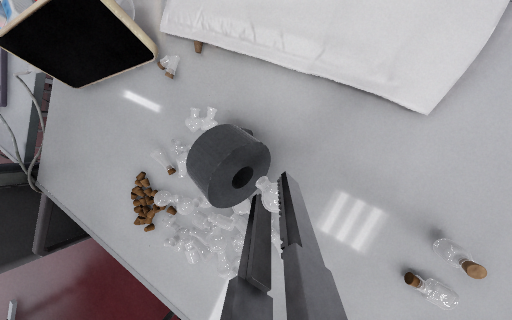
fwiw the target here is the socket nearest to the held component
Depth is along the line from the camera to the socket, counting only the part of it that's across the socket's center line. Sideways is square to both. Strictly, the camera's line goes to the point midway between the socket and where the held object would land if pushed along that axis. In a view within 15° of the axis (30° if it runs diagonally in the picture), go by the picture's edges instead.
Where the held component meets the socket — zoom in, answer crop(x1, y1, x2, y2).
crop(200, 120, 300, 220)
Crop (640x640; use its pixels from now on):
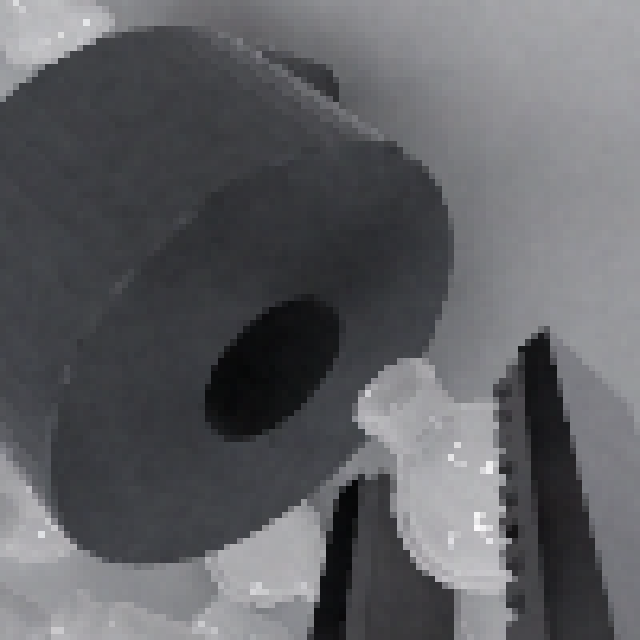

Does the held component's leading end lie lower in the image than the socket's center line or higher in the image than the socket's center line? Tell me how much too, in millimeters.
Higher, 6.7 mm

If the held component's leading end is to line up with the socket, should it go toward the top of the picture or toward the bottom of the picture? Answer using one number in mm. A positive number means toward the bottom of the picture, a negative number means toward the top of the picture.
6.7
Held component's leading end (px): (390, 391)
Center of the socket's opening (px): (275, 369)
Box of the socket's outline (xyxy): [204, 296, 342, 439]
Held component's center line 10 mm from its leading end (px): (448, 454)
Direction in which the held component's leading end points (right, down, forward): [-0.57, -0.57, 0.59]
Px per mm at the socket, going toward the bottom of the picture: 8.7
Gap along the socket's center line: 15.0 mm
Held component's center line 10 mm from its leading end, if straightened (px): (456, 448)
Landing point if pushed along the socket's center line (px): (303, 316)
